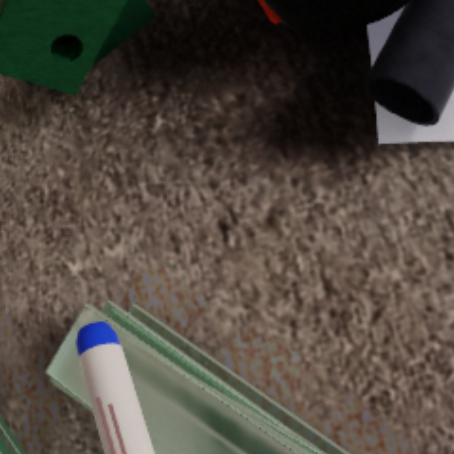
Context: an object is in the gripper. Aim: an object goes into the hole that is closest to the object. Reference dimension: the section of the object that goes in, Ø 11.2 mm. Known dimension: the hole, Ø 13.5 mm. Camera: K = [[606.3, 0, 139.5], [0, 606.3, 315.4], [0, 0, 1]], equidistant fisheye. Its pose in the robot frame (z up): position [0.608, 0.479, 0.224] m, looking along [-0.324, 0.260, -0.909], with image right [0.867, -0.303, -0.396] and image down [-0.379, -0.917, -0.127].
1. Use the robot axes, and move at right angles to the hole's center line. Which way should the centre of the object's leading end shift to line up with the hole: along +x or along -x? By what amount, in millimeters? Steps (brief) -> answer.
Move right ≈ 2.7 mm, along [0.88, -0.16, -0.44]
Move farther from the camera ≈ 2.1 mm, along [-0.47, -0.30, -0.83]
x: 2.7 × 0.88 + 2.1 × -0.47 = 1.4 mm
Answer: +x, 1.4 mm

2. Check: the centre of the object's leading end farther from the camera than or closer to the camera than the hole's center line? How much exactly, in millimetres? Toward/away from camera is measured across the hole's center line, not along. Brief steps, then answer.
Leading end at (91, 324), hole at (66, 48)
Gap along the axis ≈ 141.9 mm
Pushed straight in, it lands at (60, 44)
Its miss has a component of 4.2 px closer to the camera
Scale that way ≈ 1.99 px/mm
Offset = 4.2 / 1.99 = 2.1 mm
Answer: closer, 2.1 mm

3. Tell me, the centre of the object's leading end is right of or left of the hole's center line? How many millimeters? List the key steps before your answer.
Leading end at (91, 324), hole at (66, 48)
Gap along the axis ≈ 141.9 mm
Pushed straight in, it lands at (60, 44)
Its miss has a component of 6.4 px left
Scale that way ≈ 2.37 px/mm
Offset = 6.4 / 2.37 = 2.7 mm
Answer: left, 2.7 mm

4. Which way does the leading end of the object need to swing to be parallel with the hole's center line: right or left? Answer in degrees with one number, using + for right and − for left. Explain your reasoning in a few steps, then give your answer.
Leading end at (91, 324)
30 mm back along its center line: (123, 432)
If it were straight, that would be at (105, 429)
The difference has a component of 17.0 px right
At about 4.21 px/mm, that's 17.0 / 4.21 = 4.0 mm
Its rear end leans asin(4.0 / 30) = 8° that way, so its leading end points left
Answer: +8

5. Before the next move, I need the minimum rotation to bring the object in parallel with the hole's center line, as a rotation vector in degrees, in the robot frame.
[-11, -1, -3]

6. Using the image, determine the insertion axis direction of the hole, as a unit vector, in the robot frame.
[0.00, 0.94, -0.34]

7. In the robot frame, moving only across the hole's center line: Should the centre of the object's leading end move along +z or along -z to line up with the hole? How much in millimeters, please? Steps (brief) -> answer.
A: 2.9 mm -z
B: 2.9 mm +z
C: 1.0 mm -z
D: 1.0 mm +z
Move right ≈ 2.7 mm, along [0.88, -0.16, -0.44]
Move farther from the camera ≈ 2.1 mm, along [-0.47, -0.30, -0.83]
z: 2.7 × -0.44 + 2.1 × -0.83 = -2.9 mm
Answer: A

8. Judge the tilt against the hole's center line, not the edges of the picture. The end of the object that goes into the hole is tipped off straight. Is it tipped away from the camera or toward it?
toward

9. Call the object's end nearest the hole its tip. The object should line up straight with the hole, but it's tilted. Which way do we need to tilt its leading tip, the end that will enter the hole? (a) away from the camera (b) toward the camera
a
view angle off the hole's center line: 30°
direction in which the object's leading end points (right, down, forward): [-0.28, -0.86, 0.42]
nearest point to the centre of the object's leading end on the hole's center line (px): (102, 327)
